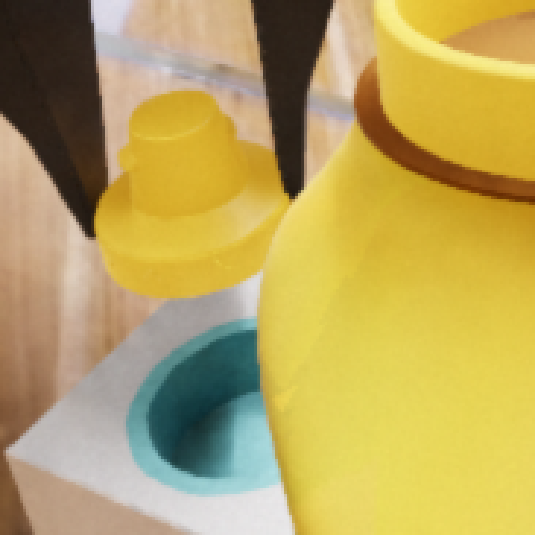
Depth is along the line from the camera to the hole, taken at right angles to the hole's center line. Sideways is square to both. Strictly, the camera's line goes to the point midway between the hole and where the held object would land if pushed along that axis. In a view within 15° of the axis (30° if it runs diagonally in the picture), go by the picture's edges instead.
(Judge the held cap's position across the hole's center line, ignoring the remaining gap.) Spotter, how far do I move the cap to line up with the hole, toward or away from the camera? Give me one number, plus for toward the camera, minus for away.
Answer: +17.0 mm
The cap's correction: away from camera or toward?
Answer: Toward the camera.
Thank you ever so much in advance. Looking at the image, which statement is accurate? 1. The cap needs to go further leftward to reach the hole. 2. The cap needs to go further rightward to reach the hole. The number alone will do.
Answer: 2
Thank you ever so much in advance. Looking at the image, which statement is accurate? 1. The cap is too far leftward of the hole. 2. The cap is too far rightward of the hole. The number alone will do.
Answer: 1
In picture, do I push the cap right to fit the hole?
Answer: Yes
